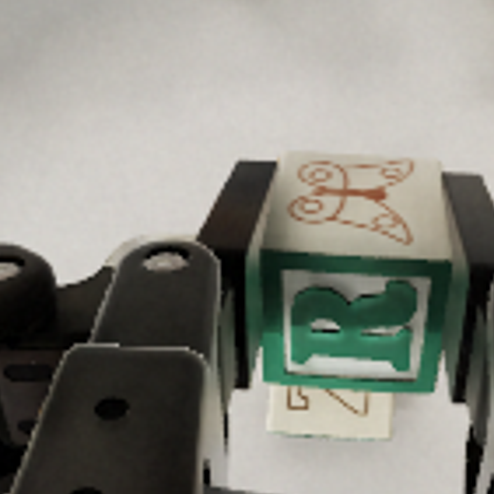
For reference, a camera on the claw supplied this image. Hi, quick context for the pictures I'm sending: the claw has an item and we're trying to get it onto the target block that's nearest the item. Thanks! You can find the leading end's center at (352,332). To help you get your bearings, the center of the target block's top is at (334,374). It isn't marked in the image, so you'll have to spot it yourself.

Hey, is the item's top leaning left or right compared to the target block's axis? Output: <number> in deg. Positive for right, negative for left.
-2
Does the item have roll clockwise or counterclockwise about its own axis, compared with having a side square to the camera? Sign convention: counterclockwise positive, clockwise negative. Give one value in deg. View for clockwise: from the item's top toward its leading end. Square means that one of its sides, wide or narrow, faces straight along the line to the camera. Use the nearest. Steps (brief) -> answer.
Across its leading end, its midline runs from (272,326) to (432,335)
Square to the camera, that would run from (272,326) to (432,335)
So it's rolled about 0°
Answer: 0
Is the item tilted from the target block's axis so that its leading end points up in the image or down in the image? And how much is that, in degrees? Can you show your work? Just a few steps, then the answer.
Leading end at (352,332)
30 mm back along its center line: (359,198)
If it were straight, that would be at (374,297)
The difference has a component of 110.2 px up in the image
At about 6.23 px/mm, that's 110.2 / 6.23 = 17.7 mm
Its top leans asin(17.7 / 30) = 36° that way, so its leading end points down in the image
Answer: Down, 36 degrees
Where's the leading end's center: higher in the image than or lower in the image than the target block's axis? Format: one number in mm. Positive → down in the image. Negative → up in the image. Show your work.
Leading end at (352,332), target block at (334,374)
Gap along the axis ≈ 36.2 mm
Pushed straight on, it lands at (336,357)
Its miss has a component of 16.5 px up in the image
Scale that way ≈ 4.1 px/mm
Offset = 16.5 / 4.1 = 4.0 mm
Answer: -4.0
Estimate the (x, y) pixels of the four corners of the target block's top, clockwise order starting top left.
(276,306), (399,315), (394,441), (265,432)
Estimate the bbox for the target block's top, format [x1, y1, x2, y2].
[265, 306, 399, 441]
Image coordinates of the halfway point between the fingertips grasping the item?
(357,221)
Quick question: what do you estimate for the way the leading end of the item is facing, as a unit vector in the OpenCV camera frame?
[-0.03, 0.91, 0.41]
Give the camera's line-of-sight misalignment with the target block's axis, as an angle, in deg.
8 degrees
